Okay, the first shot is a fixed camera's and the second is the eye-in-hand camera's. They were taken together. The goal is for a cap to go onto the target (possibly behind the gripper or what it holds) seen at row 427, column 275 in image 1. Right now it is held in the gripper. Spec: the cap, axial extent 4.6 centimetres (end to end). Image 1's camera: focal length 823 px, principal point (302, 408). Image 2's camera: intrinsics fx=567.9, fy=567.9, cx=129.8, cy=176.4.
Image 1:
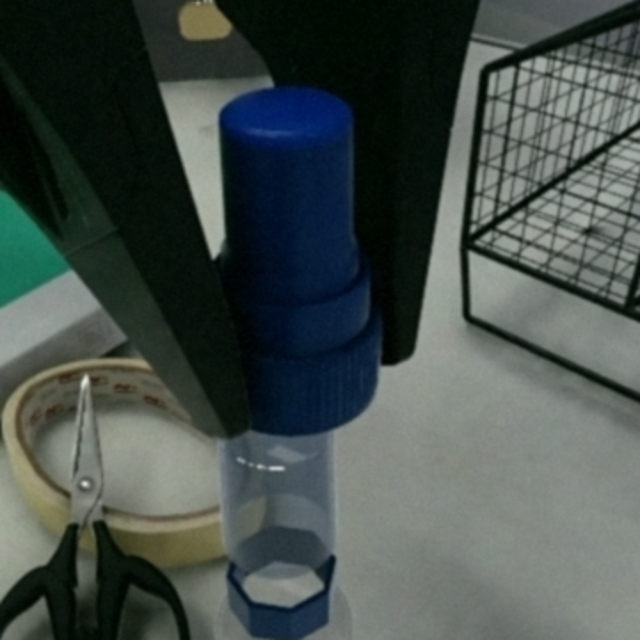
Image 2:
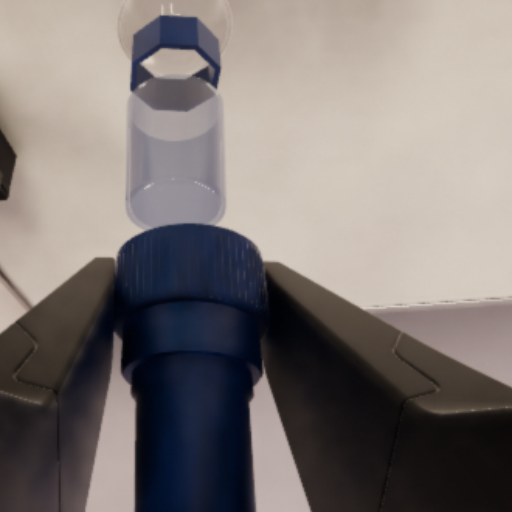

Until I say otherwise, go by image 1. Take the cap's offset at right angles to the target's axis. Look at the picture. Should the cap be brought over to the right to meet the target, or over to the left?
left
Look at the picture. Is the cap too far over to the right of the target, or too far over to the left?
right
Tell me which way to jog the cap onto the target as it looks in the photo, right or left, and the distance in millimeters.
Left, 3 millimeters
